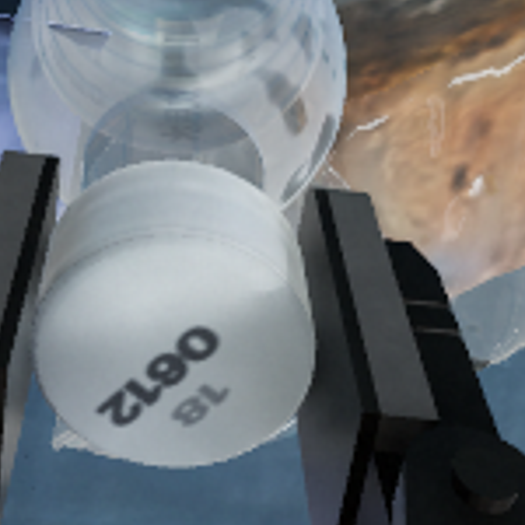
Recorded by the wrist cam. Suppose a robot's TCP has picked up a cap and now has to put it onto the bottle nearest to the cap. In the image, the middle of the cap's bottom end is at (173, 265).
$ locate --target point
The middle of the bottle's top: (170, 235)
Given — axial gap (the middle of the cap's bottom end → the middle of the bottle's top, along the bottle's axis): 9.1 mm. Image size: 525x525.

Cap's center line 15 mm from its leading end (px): (171, 355)
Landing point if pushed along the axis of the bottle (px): (174, 220)
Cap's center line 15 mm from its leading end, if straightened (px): (171, 356)
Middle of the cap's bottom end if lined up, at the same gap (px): (169, 281)
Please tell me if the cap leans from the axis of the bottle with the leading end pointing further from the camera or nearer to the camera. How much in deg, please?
Further, 0.4 degrees
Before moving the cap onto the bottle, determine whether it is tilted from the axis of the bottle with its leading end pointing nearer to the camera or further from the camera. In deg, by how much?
Further, 0.4 degrees
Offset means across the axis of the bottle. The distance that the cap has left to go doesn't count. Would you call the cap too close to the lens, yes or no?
Yes
